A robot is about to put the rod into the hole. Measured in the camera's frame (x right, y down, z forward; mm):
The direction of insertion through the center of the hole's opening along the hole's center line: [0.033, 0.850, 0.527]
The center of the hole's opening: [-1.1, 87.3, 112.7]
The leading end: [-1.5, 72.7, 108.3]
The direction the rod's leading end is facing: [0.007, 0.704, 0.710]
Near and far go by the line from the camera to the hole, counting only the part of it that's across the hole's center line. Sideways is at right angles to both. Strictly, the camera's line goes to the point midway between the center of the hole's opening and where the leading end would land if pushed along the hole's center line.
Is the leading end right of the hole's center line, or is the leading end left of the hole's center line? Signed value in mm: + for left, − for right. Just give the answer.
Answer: -0.5
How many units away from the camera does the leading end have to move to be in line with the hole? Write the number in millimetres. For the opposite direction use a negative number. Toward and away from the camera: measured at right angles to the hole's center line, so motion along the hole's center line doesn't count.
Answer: -4.0
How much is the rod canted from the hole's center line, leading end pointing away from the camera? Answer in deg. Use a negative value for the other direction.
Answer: 14
